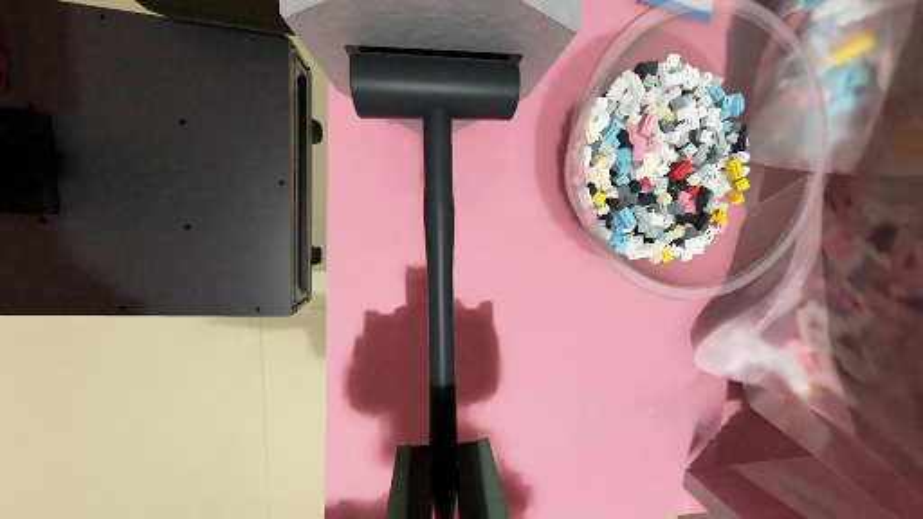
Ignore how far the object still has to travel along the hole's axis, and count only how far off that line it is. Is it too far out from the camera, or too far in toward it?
Too far in toward the camera, 7.1 mm.
